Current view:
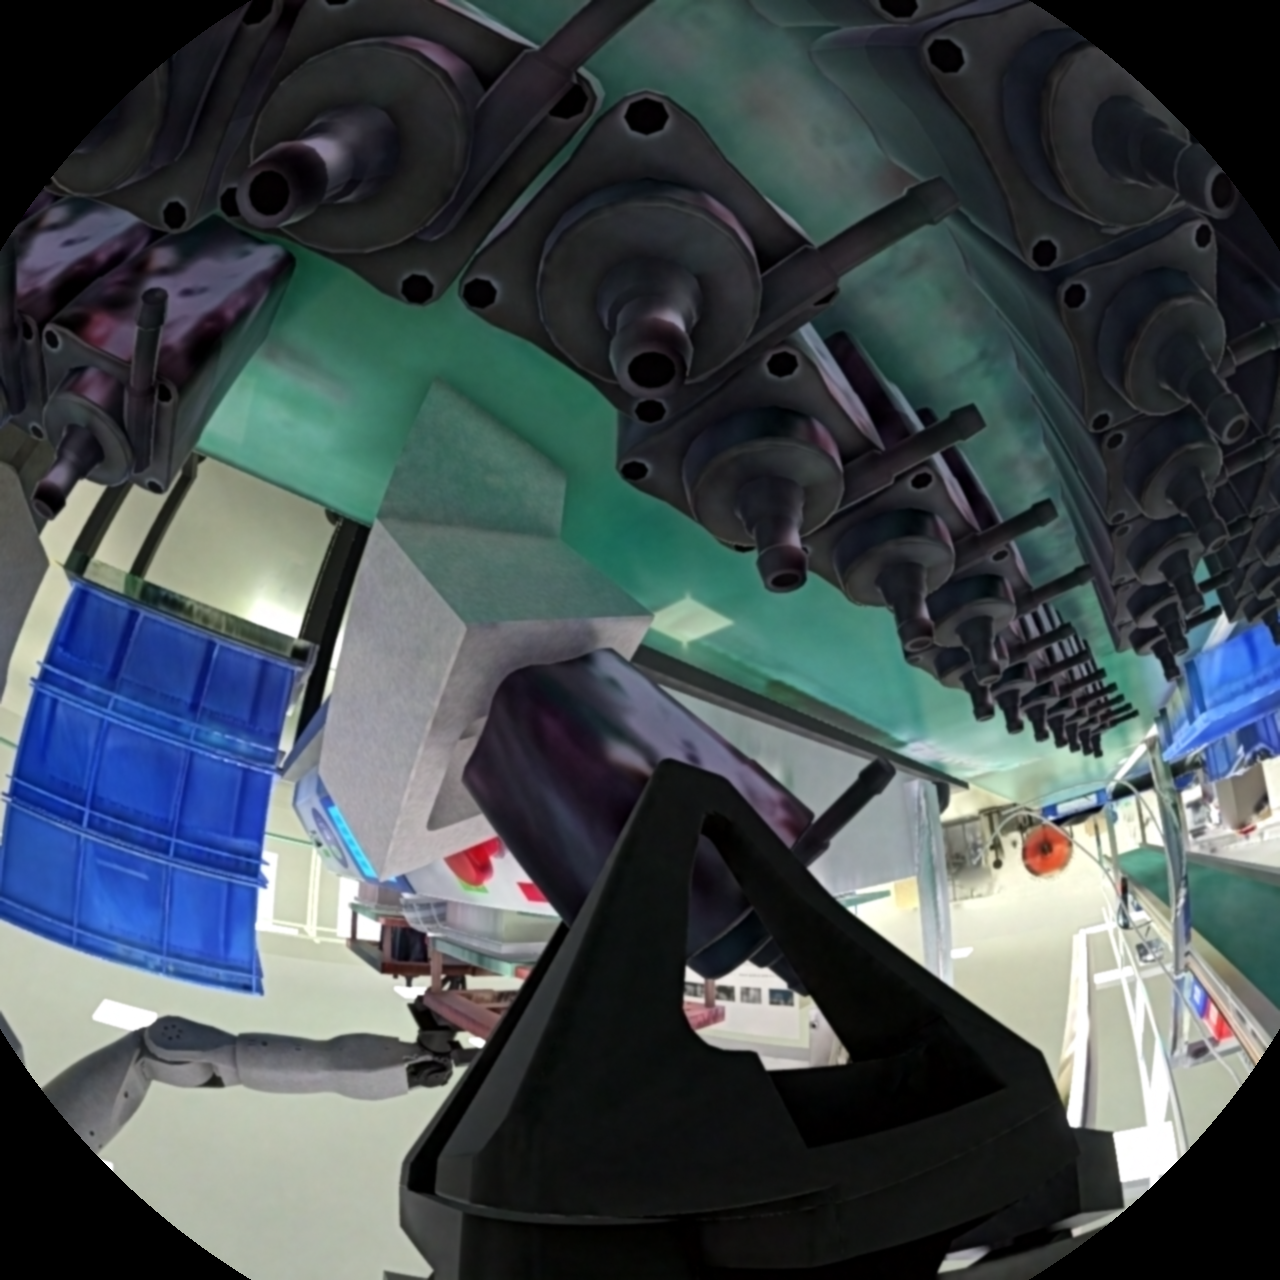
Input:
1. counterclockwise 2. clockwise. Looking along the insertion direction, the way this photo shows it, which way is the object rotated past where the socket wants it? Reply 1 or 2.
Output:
1
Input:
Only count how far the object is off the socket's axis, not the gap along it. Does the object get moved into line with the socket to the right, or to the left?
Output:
left
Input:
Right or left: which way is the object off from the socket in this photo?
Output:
It's off to the right.
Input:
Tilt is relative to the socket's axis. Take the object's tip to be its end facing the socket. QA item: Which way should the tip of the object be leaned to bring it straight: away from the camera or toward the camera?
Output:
The tip should be leaned 3° away from the camera.
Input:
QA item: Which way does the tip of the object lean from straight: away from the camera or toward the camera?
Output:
The tip leans 3° toward the camera.
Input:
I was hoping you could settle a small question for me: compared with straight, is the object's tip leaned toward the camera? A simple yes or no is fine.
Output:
Yes
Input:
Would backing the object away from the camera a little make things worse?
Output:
No
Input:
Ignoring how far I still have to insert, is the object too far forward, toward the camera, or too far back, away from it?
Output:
It's too far forward.
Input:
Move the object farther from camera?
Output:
Yes
